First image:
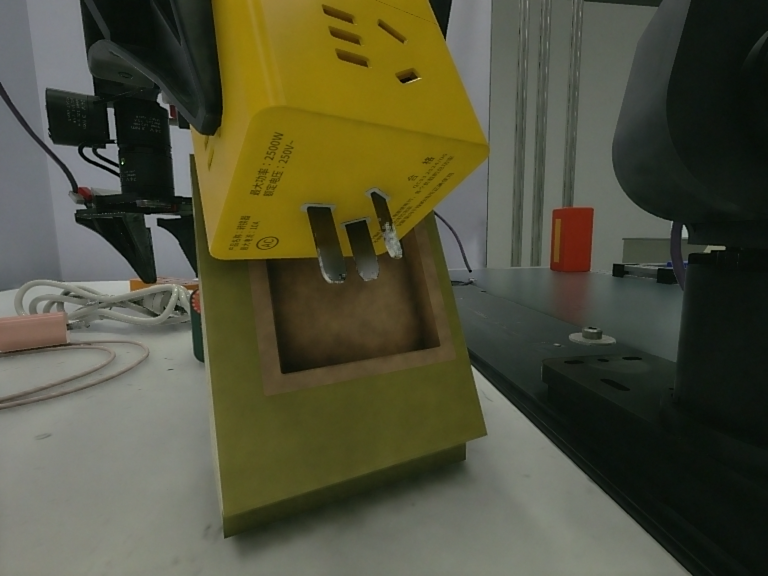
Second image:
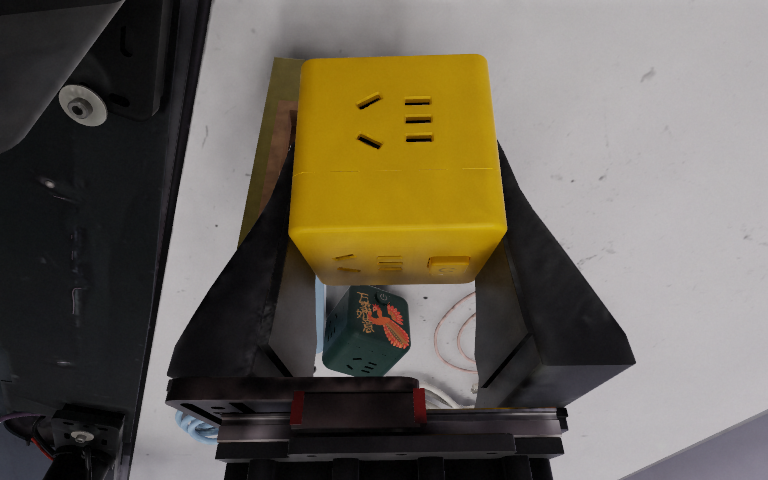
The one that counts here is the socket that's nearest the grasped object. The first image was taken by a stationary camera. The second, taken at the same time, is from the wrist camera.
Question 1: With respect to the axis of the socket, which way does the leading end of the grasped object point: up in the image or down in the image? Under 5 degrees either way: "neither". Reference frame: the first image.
Down

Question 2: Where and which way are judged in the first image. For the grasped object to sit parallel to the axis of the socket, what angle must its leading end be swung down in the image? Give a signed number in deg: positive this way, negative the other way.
-7

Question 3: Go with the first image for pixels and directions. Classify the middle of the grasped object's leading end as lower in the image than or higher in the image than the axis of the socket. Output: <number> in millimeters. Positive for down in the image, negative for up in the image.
-28

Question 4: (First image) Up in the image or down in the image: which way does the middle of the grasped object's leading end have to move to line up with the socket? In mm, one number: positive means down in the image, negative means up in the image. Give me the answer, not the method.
+28

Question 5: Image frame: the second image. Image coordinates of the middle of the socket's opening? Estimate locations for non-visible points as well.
[348, 164]

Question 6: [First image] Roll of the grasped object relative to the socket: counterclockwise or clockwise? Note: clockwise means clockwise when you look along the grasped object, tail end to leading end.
Counterclockwise

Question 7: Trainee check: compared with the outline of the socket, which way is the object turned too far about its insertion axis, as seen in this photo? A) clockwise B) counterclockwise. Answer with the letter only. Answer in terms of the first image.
B

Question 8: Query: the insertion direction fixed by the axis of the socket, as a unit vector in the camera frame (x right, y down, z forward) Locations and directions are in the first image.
[-0.40, 0.28, 0.87]

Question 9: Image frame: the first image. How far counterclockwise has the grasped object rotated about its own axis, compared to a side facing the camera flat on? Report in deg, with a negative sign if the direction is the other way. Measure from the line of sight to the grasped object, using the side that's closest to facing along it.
+32

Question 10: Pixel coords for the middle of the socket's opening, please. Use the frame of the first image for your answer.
[353, 278]

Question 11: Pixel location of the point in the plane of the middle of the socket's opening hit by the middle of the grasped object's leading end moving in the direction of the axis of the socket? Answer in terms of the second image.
[393, 229]

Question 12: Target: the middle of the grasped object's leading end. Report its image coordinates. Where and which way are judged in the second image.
[396, 217]

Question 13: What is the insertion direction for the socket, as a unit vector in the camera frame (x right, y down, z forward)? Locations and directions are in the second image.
[-0.09, 0.44, 0.89]

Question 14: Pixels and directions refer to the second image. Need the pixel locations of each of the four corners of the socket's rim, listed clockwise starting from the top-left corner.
[289, 109], [413, 120], [414, 225], [272, 216]

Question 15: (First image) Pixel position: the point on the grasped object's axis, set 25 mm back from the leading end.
[314, 132]

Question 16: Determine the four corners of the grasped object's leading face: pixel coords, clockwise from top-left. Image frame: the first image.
[188, 100], [341, 127], [379, 256], [213, 260]

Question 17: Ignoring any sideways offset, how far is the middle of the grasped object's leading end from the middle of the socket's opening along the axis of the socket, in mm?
11 mm

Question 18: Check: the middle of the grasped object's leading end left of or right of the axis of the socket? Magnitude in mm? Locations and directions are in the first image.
28 mm left

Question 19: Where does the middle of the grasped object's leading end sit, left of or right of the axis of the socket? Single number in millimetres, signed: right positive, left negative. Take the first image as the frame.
-28

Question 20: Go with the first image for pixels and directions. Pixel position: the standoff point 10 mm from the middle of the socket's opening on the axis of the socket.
[363, 270]

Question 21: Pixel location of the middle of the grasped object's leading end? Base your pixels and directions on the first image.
[288, 182]

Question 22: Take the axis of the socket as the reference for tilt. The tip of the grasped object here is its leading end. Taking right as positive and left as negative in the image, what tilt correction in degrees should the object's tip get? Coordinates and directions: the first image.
6°

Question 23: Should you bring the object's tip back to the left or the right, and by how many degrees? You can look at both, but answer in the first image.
The right, 6°

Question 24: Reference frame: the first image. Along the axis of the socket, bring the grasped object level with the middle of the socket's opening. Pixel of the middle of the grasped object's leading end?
[283, 197]

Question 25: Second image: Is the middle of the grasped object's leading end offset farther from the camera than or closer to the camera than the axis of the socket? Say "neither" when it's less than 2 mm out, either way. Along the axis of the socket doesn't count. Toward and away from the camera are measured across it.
Closer

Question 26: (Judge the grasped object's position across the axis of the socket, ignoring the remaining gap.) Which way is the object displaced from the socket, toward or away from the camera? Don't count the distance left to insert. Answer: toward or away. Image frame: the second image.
toward
